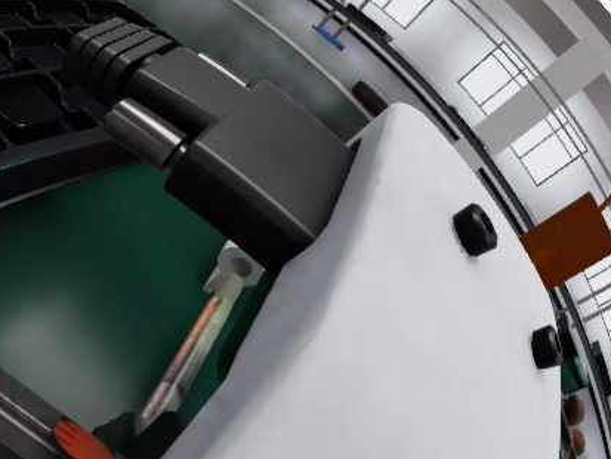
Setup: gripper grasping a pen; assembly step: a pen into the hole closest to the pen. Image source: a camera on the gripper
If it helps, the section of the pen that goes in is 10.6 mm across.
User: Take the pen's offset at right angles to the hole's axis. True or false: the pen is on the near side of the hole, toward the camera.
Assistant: True
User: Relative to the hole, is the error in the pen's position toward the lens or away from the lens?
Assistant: Toward the lens
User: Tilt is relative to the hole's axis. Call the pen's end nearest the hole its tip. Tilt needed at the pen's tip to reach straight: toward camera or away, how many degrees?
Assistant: Away, 5°
